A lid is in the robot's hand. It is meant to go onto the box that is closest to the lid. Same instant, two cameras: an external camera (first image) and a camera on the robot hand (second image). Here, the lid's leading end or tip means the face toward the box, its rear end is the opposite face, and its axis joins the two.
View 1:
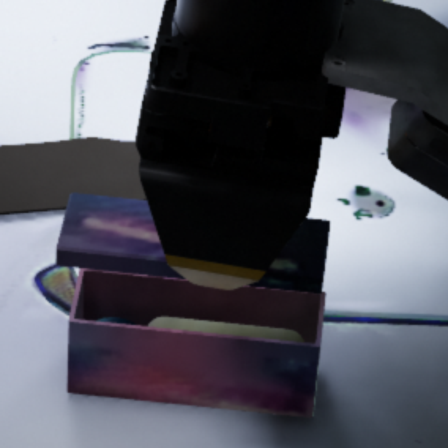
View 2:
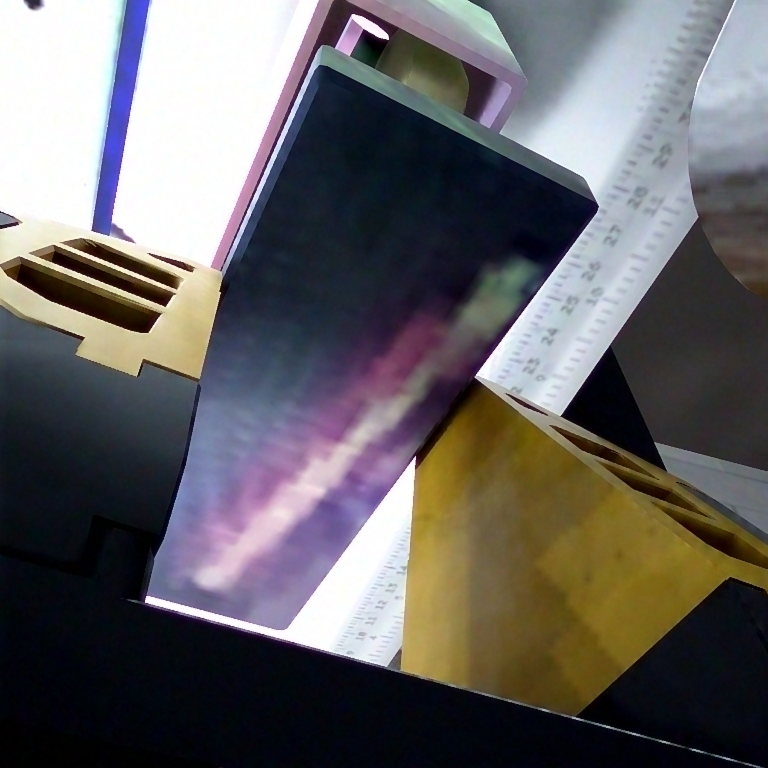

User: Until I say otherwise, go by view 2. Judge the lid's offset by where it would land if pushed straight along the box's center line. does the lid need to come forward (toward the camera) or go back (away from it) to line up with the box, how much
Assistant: forward, 2.8 mm
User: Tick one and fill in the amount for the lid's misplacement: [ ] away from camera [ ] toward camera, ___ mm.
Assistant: Away from camera, 2.8 mm
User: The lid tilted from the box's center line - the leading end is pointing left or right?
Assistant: right
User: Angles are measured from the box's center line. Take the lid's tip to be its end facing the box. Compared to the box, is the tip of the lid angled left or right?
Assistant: Right.
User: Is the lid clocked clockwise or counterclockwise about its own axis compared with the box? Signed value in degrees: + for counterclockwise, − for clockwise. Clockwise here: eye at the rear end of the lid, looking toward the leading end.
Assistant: -1
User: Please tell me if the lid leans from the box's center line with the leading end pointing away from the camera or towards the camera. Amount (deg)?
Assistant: away, 1 degree
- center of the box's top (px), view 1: (198, 306)
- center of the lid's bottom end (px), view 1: (194, 250)
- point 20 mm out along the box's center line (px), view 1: (200, 264)
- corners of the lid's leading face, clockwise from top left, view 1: (69, 208), (329, 236), (321, 294), (55, 265)
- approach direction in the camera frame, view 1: [-0.08, 0.76, 0.64]
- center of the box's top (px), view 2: (307, 285)
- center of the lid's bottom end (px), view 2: (300, 397)
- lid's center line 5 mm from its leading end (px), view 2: (298, 419)
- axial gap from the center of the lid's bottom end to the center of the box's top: 26.9 mm
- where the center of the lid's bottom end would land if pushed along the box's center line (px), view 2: (305, 298)
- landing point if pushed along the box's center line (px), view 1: (190, 307)
